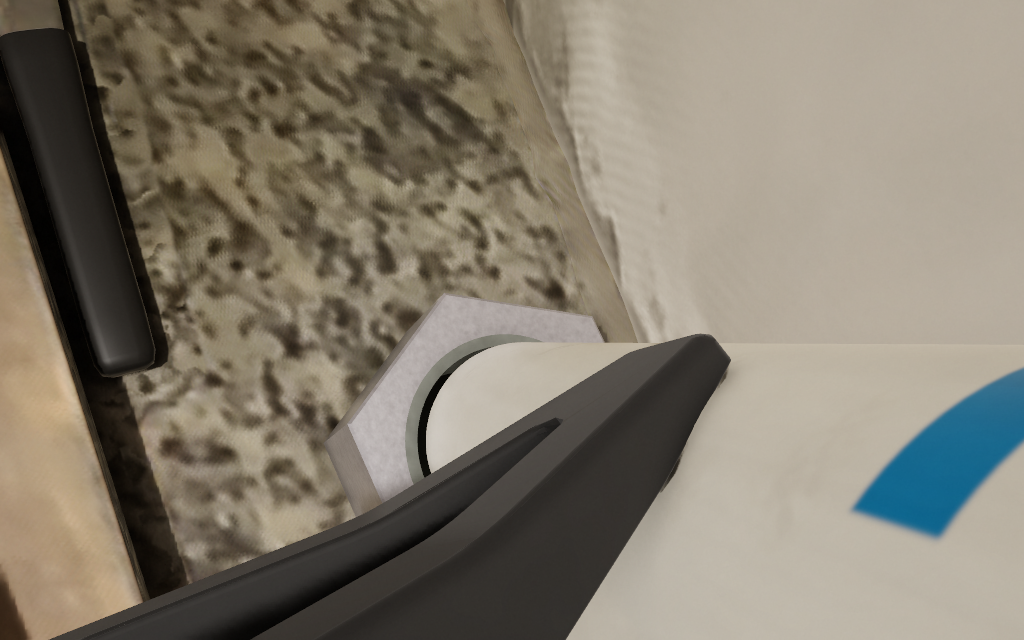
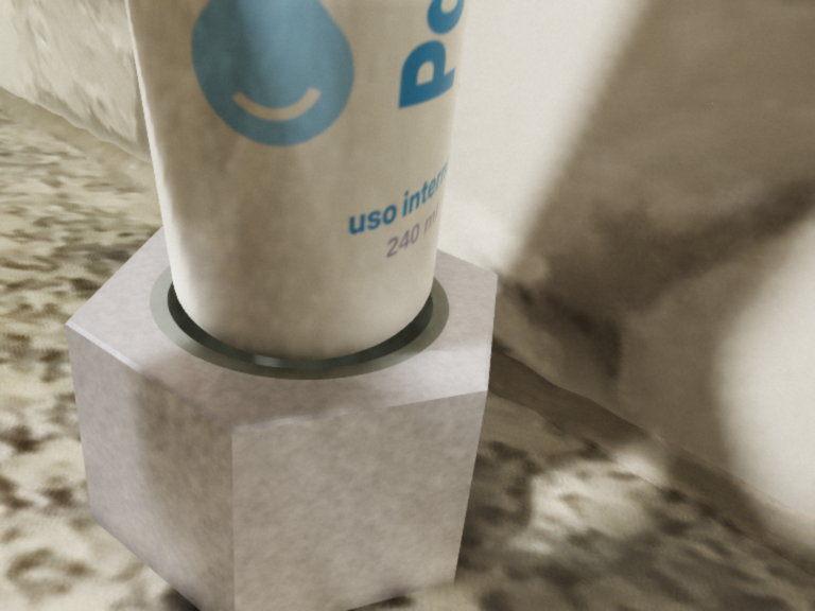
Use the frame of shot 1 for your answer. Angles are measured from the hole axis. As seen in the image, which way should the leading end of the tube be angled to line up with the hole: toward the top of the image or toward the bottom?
bottom
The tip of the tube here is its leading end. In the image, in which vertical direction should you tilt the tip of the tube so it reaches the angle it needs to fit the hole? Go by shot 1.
Down
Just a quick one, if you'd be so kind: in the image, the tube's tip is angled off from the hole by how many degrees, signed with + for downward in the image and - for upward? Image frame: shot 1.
-10°
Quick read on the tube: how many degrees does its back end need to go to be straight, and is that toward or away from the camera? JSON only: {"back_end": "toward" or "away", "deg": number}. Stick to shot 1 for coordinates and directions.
{"back_end": "away", "deg": 11}
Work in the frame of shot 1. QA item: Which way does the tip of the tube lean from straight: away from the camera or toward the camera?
The tip leans 11° away from the camera.
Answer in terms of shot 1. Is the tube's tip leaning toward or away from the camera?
It's leaning away from the camera.
